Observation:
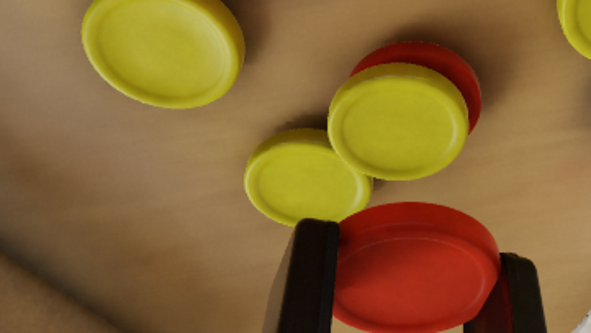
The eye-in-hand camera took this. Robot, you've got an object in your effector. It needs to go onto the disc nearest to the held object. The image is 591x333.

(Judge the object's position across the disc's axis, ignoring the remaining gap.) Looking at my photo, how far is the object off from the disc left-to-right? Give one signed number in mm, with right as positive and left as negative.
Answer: +2.1 mm
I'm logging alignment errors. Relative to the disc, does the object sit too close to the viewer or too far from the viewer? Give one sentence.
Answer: It sits too close to the viewer.
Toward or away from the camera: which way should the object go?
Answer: Away from the camera
